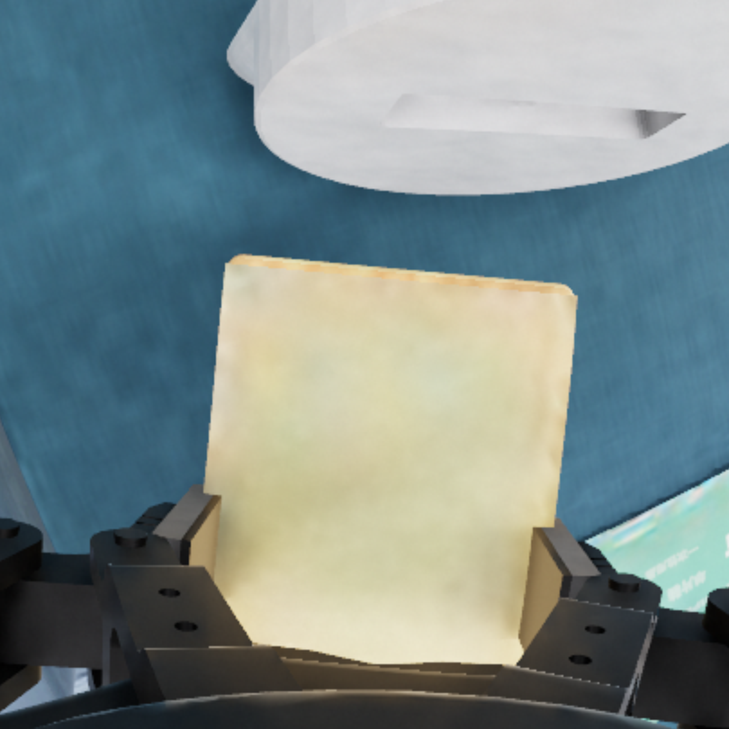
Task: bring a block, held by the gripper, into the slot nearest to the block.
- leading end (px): [403, 268]
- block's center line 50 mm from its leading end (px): [376, 516]
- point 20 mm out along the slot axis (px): [549, 206]
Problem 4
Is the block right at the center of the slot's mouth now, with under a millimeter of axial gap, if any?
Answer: no
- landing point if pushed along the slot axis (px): [392, 113]
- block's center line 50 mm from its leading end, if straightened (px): [417, 522]
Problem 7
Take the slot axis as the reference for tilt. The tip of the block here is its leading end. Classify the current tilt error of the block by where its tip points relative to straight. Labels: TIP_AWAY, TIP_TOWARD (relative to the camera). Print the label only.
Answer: TIP_TOWARD
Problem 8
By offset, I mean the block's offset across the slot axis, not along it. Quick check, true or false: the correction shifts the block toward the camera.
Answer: False
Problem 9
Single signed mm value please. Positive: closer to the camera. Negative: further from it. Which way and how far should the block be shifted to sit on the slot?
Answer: -12
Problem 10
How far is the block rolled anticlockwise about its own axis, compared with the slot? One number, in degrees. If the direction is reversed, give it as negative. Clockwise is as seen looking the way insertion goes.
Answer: 15.6
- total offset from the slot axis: 33 mm
